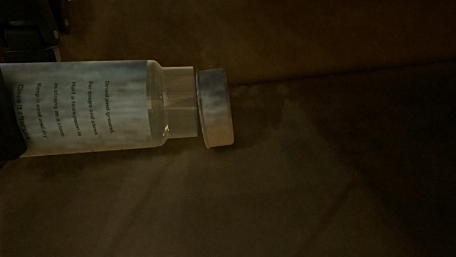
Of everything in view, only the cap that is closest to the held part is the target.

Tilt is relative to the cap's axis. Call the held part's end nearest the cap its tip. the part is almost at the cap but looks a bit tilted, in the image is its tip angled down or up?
its tip is angled down.
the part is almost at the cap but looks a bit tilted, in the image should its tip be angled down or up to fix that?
its tip should be angled up.
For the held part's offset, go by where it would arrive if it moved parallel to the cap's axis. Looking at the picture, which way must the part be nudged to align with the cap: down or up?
Down
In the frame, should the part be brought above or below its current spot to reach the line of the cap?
Below
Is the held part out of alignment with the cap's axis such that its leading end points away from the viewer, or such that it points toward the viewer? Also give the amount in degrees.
Away, 8°
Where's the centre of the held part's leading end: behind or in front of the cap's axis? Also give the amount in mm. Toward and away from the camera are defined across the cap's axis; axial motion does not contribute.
Unclear from this view: probably between 18.0 mm in front and 9.0 mm behind. A closer look or another angle would help.
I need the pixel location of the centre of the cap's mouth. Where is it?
[203, 109]
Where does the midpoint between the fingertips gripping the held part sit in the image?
[26, 137]
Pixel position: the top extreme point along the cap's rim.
[197, 70]
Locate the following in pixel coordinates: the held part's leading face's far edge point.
[193, 102]
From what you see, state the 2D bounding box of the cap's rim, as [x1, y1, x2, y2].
[196, 70, 208, 147]
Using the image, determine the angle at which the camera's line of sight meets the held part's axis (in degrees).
88°
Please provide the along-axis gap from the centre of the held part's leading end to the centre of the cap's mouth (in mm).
3.8 mm
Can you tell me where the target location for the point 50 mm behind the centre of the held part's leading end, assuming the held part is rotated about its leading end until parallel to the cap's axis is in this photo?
[99, 114]
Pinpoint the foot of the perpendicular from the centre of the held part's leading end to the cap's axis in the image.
[195, 110]
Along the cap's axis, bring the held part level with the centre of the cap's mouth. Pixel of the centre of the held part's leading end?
[202, 101]
